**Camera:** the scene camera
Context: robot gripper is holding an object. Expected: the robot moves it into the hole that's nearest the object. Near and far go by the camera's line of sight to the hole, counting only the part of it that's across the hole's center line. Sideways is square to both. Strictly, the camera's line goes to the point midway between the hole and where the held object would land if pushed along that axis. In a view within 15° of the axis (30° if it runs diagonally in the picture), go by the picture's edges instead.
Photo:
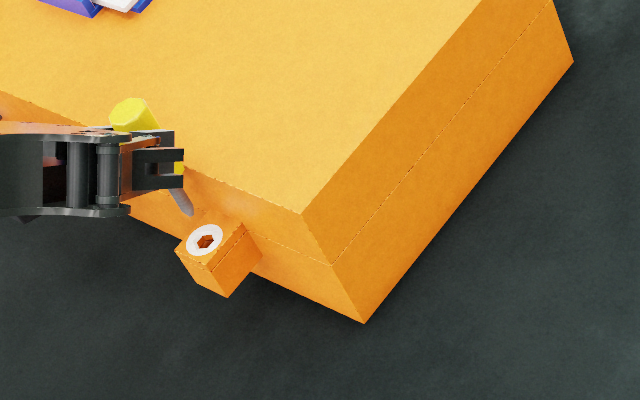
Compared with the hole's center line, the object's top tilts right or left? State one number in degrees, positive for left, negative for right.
-1
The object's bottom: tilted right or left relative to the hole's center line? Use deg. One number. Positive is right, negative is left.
-1
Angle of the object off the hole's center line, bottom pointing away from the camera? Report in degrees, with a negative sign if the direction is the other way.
-1
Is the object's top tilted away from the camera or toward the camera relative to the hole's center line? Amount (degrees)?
away, 1°
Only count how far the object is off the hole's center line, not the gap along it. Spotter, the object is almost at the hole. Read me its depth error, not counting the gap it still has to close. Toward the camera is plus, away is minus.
-7.8 mm
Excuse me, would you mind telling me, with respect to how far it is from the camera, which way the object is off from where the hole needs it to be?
Too far from the camera
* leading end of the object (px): (191, 214)
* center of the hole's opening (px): (204, 240)
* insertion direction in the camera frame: [0.36, 0.64, 0.68]
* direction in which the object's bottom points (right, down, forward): [0.35, 0.66, 0.66]
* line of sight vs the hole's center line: 48°
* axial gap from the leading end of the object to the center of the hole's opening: 7.1 mm
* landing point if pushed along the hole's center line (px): (199, 226)
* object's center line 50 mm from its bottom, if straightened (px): (132, 125)
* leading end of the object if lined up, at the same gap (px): (196, 228)
